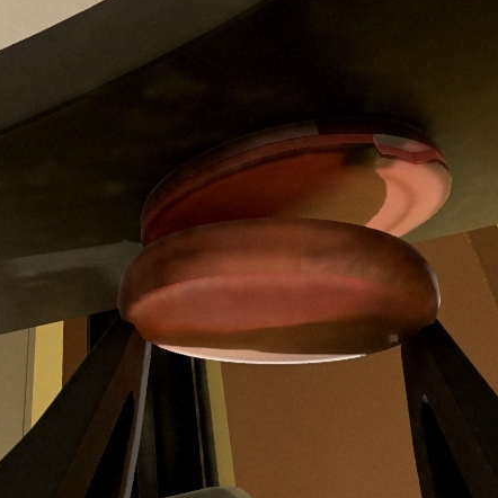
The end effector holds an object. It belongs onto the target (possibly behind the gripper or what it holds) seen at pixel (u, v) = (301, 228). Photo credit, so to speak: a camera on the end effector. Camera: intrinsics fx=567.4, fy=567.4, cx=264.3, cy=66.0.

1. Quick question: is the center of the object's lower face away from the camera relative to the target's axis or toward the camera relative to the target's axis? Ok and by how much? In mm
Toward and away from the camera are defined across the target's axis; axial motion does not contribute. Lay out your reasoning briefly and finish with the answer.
Leading end at [276, 270], target at [301, 228]
Gap along the axis ≈ 8.7 mm
Pushed straight on, it lands at [268, 226]
Its miss has a component of 9.1 px toward the camera
Scale that way ≈ 1.75 px/mm
Offset = 9.1 / 1.75 = 5.2 mm
=> toward, 5.2 mm
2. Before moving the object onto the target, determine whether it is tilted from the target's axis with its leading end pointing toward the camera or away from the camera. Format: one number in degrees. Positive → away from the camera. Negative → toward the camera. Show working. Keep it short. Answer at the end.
If it were straight, the object would be seen about 73° from end-on
It's seen about 70° from end-on
Its tail end leans 73 - 70 = 3° toward the camera, so its leading end points away from the camera
=> 3
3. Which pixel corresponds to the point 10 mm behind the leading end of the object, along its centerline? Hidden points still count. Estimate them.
[277, 325]
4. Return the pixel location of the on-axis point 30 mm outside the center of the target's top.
[339, 390]
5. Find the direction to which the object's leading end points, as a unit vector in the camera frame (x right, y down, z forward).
[0.01, -0.77, 0.64]
